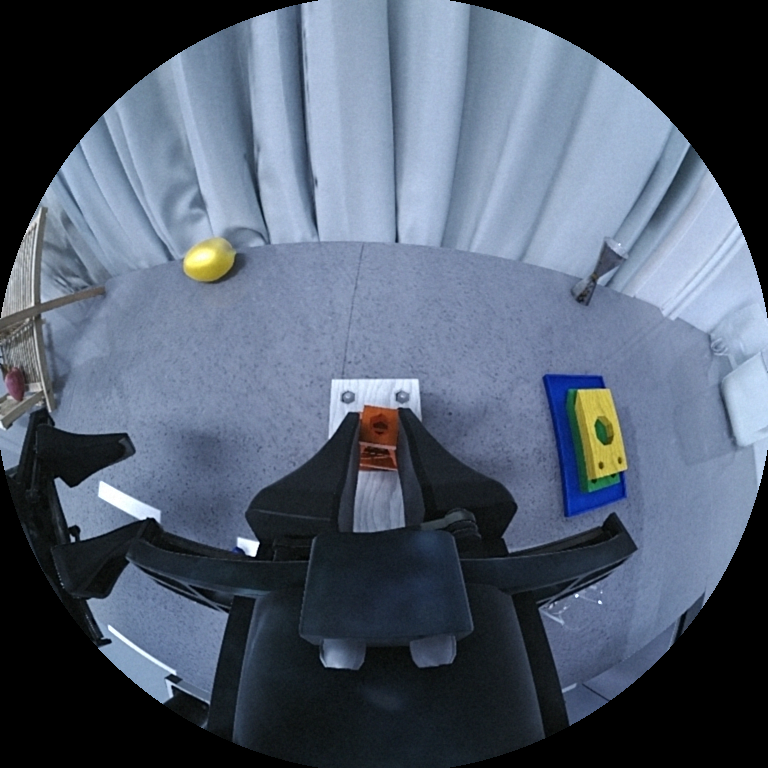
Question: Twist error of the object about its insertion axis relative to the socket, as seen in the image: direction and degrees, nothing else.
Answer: clockwise 9°
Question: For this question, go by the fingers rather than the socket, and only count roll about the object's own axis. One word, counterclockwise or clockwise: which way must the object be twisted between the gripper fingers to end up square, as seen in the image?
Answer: counterclockwise
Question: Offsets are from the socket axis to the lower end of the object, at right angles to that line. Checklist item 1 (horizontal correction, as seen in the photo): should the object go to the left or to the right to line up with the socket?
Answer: Left
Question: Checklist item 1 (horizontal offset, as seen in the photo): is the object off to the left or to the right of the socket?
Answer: Right
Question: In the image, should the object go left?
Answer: Yes
